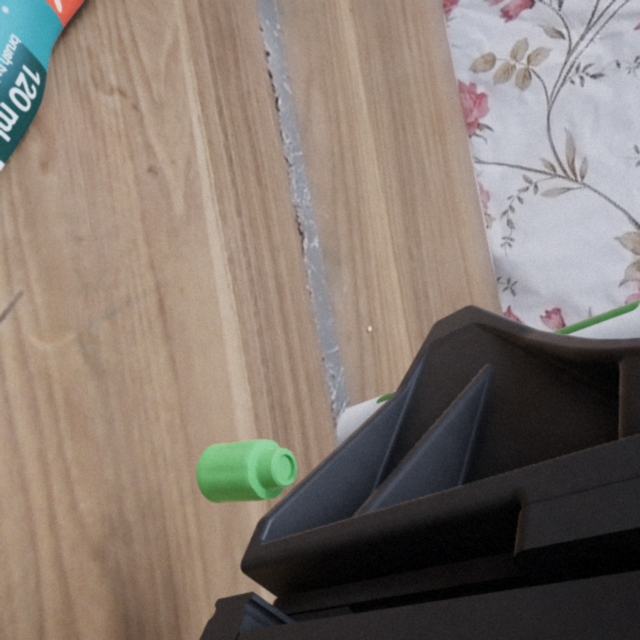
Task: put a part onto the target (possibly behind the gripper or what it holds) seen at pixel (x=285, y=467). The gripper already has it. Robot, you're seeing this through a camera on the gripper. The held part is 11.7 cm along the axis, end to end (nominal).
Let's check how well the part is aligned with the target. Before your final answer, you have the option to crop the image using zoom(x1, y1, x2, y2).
zoom(240, 340, 430, 530)
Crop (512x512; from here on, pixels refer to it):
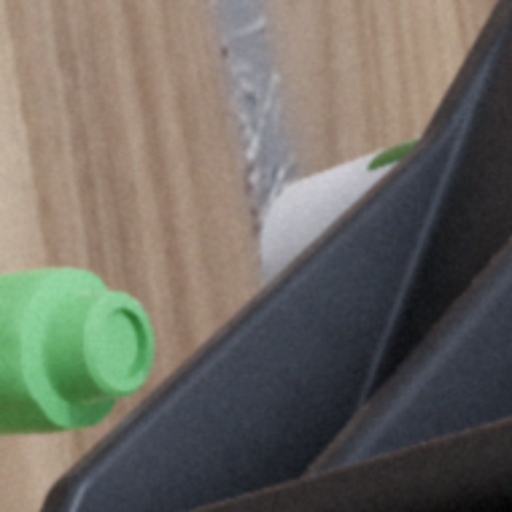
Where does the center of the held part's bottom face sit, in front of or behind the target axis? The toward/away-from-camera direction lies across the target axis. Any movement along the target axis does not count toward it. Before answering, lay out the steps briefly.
Leading end at (327, 266), target at (123, 343)
Gap along the axis ≈ 23.4 mm
Pushed straight on, it lands at (146, 287)
Its miss has a component of 27.4 px away from the viewer
Scale that way ≈ 6.55 px/mm
Offset = 27.4 / 6.55 = 4.2 mm
Final answer: Behind
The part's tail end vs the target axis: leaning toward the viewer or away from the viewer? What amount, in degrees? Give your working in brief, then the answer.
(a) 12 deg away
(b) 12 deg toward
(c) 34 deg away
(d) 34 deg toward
Leading end at (327, 266)
10 mm back along its center line: (396, 245)
If it were straight, that would be at (413, 257)
The difference has a component of 12.8 px toward the viewer
At about 6.03 px/mm, that's 12.8 / 6.03 = 2.1 mm
Its tail end leans asin(2.1 / 10) = 12° that way, so its leading end points away from the viewer
Final answer: b
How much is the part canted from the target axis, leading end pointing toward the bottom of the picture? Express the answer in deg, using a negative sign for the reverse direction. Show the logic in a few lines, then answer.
Leading end at (327, 266)
10 mm back along its center line: (396, 245)
If it were straight, that would be at (413, 257)
The difference has a component of 13.0 px toward the top of the picture
At about 11.0 px/mm, that's 13.0 / 11.0 = 1.2 mm
Its tail end leans asin(1.2 / 10) = 7° that way, so its leading end points toward the bottom of the picture
Final answer: 7
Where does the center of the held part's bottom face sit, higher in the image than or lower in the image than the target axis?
Higher
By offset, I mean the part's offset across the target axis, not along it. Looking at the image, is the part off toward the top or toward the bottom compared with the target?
It's off toward the top of the image.
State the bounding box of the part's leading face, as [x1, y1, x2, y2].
[256, 179, 394, 356]
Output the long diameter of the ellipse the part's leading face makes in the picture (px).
182
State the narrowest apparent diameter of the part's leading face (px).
132
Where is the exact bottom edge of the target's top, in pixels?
(128, 397)
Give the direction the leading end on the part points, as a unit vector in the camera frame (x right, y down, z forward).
[-0.60, 0.33, 0.73]
